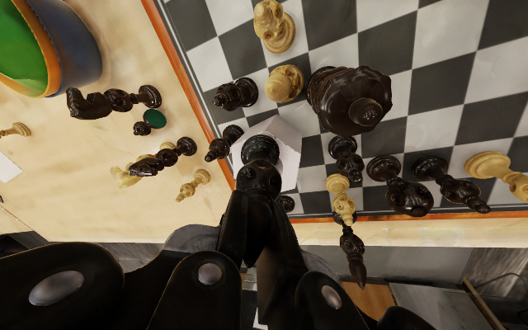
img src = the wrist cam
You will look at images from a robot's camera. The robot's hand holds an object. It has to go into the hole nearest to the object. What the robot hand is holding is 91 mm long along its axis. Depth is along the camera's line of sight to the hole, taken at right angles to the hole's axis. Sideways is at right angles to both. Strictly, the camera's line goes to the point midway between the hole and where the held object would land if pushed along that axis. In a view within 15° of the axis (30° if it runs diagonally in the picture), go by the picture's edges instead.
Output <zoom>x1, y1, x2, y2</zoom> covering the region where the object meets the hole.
<zoom>90, 70, 330, 310</zoom>
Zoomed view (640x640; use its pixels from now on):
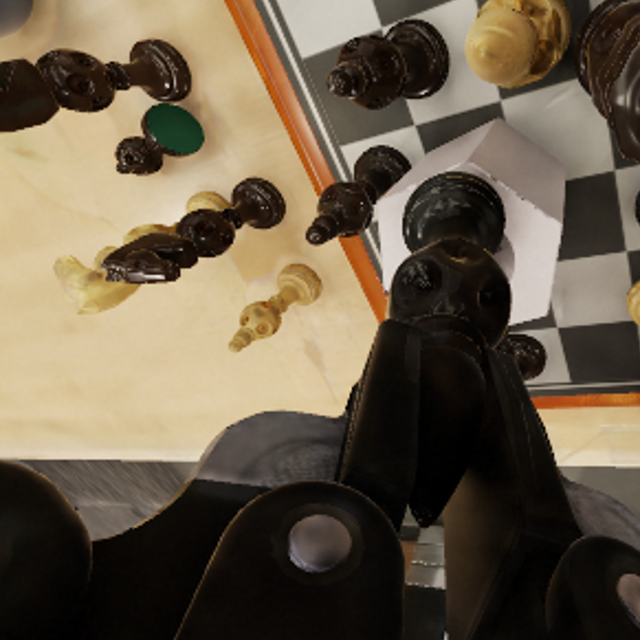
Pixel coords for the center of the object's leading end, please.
(455, 219)
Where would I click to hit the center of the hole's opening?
(464, 260)
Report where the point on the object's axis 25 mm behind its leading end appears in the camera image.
(452, 257)
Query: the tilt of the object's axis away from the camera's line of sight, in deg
23
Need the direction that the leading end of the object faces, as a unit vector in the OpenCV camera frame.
[0.01, -0.47, 0.89]
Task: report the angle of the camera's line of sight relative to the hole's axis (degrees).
33
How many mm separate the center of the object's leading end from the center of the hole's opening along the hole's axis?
5 mm
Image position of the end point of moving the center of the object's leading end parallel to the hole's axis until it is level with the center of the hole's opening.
(459, 213)
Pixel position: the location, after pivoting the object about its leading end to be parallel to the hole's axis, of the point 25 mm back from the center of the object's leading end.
(432, 260)
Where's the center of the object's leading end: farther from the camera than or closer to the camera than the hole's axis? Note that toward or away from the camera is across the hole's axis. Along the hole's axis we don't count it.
Closer
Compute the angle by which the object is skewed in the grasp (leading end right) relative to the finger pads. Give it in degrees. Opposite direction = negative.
1
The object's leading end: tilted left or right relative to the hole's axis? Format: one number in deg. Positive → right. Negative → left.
-10
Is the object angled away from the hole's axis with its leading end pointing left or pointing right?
Left
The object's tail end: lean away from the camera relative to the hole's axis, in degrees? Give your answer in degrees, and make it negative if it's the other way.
-7
